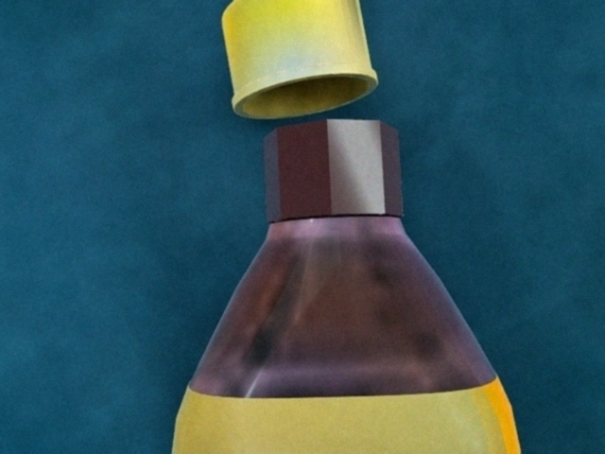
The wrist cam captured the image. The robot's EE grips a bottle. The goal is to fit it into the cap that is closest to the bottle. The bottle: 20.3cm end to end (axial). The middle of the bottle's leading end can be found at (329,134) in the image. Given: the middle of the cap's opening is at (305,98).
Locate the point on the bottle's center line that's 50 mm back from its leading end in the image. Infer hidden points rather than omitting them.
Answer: (341,383)

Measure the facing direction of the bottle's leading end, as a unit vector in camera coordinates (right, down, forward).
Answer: [-0.04, -1.00, 0.06]

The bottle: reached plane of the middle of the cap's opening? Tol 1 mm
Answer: no

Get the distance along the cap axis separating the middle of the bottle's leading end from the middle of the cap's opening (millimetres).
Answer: 11 mm

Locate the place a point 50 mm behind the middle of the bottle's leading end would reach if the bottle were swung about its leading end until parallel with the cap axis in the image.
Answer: (375,379)

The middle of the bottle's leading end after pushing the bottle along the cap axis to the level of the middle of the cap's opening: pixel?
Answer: (320,80)

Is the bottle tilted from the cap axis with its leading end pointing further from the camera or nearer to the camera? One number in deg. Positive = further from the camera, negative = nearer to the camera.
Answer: 1

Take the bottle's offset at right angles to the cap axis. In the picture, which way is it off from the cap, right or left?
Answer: right

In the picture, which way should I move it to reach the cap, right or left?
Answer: left

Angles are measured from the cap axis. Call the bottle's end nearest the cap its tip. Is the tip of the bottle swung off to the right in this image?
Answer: Yes.

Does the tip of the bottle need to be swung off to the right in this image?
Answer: No.

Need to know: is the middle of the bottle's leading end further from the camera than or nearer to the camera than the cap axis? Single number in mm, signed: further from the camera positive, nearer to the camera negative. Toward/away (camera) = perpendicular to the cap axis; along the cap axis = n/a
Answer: -12

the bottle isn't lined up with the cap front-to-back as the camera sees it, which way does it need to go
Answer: back, away from the camera
